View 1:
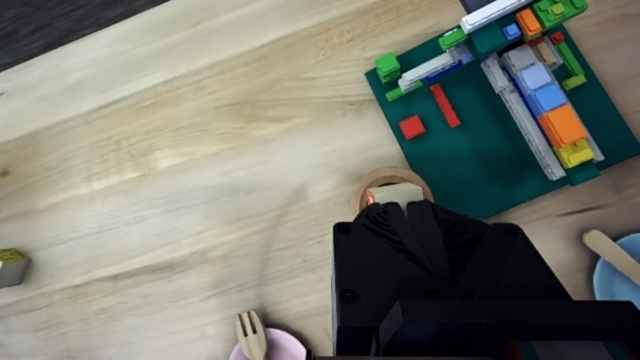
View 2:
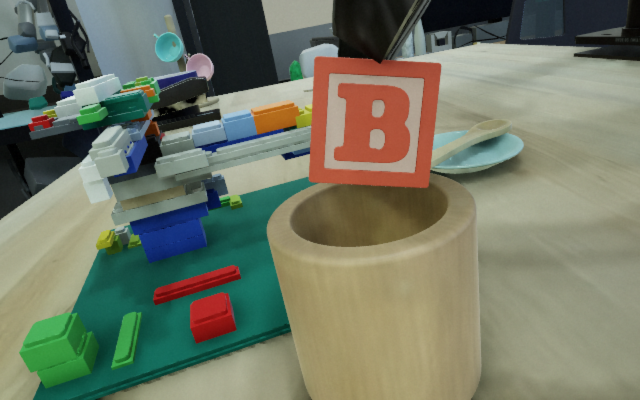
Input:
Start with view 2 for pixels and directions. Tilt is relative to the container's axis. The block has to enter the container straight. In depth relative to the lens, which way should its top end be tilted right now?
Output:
Toward the lens
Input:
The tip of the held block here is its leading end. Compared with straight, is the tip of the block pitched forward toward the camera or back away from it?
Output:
The tip is pitched forward toward the camera.
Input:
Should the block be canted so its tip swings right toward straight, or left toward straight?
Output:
Right
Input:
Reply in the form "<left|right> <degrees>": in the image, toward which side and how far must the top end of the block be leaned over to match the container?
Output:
left 12
